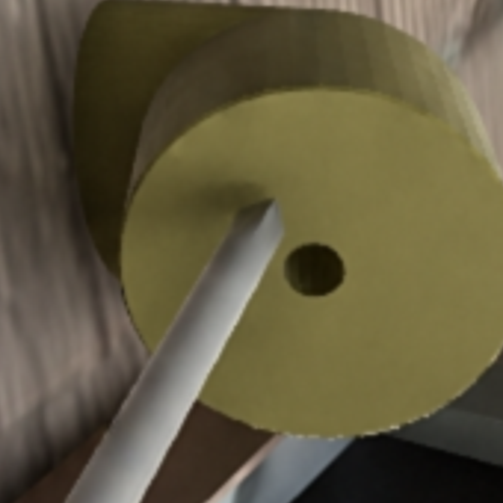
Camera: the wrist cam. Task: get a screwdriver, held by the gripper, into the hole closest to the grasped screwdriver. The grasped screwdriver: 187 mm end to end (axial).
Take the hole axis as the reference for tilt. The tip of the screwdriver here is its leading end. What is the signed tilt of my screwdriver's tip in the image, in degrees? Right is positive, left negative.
15°
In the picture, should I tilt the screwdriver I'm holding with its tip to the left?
Yes
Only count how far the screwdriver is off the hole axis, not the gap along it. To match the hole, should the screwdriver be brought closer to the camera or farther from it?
Farther
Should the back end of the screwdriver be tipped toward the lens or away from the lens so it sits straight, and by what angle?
Toward the lens, 7°
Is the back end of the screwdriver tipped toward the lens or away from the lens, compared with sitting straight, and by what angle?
Away from the lens, 7°
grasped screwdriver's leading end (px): (272, 202)
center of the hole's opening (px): (314, 270)
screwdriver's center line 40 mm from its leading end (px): (147, 425)
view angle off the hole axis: 24 degrees
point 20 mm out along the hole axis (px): (320, 357)
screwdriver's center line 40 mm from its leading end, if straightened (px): (274, 386)
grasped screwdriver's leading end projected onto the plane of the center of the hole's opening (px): (272, 198)
